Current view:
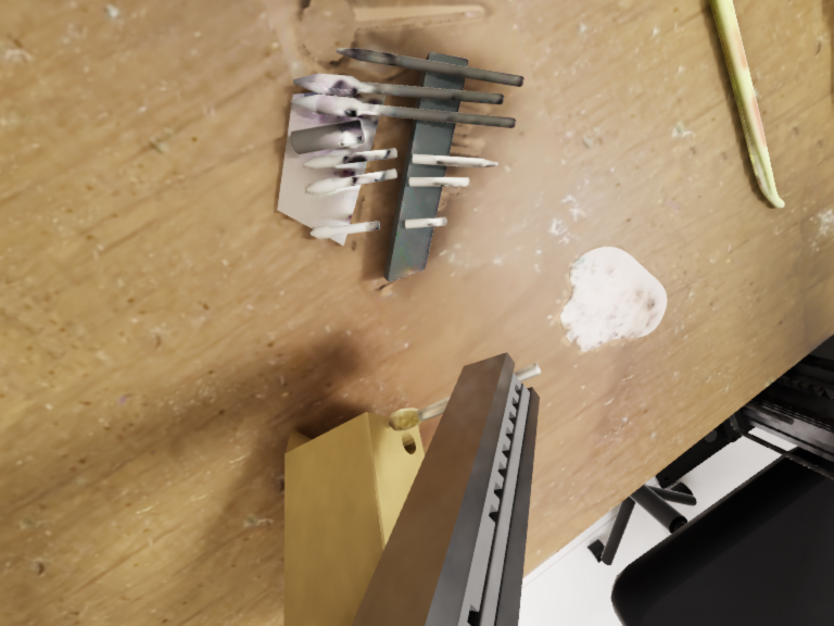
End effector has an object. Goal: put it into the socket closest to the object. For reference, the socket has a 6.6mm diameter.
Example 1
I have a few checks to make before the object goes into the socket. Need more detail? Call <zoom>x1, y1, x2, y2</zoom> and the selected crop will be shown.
<zoom>360, 340, 490, 470</zoom>
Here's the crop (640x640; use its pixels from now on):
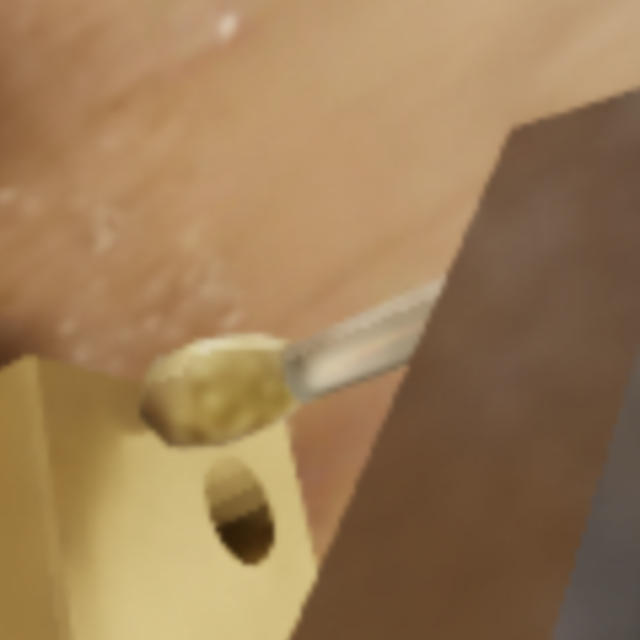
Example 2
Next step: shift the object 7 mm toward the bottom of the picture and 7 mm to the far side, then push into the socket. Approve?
No. Swing the object's rear end 3° toward the top of the picture and 4° to the far side, pivoting on its leading end. Then make that move, and push it straight in.
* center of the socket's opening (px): (240, 509)
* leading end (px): (153, 414)
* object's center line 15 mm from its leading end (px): (357, 332)
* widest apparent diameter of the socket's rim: 114 px
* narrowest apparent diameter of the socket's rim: 60 px
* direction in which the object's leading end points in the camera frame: [-0.77, 0.44, 0.46]
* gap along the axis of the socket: 2 mm
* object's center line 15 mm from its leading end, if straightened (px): (360, 315)
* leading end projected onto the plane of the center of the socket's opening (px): (132, 424)
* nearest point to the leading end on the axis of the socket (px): (261, 500)
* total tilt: 5°
